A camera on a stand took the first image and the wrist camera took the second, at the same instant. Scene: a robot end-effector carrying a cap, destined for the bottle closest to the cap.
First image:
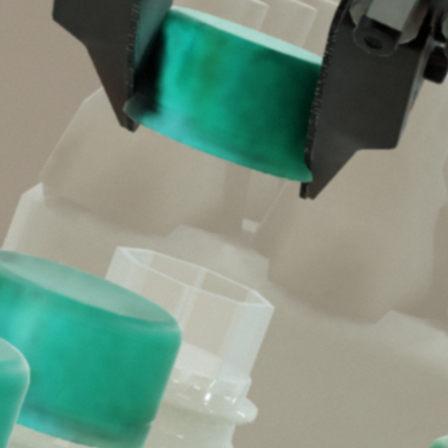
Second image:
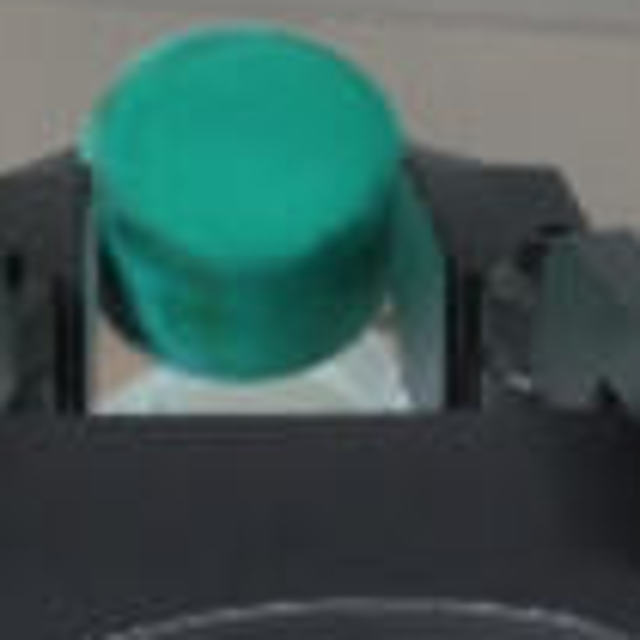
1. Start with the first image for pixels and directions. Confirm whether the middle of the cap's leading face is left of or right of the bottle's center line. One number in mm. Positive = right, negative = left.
-4
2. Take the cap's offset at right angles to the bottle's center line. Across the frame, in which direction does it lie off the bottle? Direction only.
left
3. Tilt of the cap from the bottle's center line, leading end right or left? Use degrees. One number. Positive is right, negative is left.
0
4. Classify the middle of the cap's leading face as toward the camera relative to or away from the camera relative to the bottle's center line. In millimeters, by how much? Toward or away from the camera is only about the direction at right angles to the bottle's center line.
away, 4 mm
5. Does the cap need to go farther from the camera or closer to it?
Closer to the camera, by 4 mm.
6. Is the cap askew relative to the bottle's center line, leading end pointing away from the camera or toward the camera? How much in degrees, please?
0°
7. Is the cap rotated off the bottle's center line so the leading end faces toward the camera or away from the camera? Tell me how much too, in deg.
0°
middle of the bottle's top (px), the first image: [195, 276]
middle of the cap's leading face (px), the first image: [217, 147]
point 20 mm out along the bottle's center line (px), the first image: [242, 153]
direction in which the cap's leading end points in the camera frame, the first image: [-0.34, 0.93, 0.13]
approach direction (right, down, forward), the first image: [-0.35, 0.93, 0.14]
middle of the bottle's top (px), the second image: [277, 379]
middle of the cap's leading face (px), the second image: [239, 250]
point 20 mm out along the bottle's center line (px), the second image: [286, 275]
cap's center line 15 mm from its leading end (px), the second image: [243, 161]
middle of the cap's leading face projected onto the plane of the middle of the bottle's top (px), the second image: [234, 351]
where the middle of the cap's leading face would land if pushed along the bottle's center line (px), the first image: [173, 264]
